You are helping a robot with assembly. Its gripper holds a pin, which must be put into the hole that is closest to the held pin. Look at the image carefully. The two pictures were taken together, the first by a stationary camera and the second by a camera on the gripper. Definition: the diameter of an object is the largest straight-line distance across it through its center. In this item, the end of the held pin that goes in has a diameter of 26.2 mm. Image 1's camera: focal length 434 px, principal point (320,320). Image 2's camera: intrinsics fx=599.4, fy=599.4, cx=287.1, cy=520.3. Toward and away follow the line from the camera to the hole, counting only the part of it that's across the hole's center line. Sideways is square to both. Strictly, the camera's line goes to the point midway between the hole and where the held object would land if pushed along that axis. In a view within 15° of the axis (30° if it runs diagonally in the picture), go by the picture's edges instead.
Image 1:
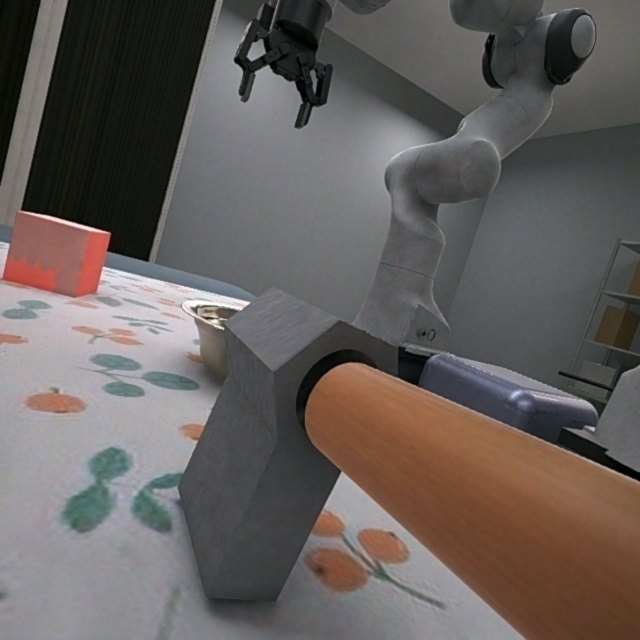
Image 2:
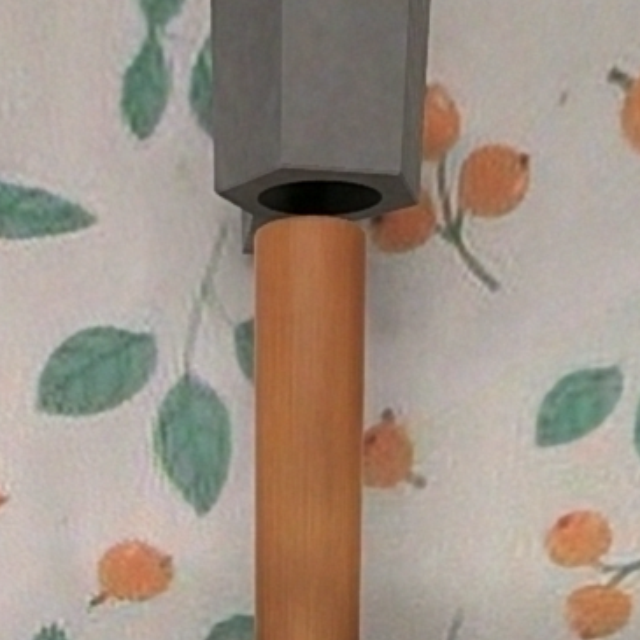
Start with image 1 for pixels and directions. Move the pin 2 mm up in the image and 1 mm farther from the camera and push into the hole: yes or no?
No. Tilt the pin's back end 4.2° down in the image, pivoting on its leading end. Then make that move, and push it straight in.
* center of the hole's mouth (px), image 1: (340,396)
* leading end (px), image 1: (345,408)
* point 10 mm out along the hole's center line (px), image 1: (358,410)
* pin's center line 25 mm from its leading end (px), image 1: (403,445)
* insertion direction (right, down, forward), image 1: [-0.43, -0.23, 0.87]
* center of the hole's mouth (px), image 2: (319,199)
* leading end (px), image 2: (310,233)
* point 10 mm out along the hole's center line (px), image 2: (318,248)
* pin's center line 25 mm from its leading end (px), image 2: (309,348)
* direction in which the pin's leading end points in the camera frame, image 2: [0.01, -0.99, -0.16]
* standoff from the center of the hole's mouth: 7 mm
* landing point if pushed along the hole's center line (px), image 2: (311,200)
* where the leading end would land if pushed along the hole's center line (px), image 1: (334,398)

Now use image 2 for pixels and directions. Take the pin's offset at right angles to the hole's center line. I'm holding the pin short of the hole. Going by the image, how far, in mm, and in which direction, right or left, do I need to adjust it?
2 mm, right

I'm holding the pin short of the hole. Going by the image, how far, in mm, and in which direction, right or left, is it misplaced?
2 mm, left
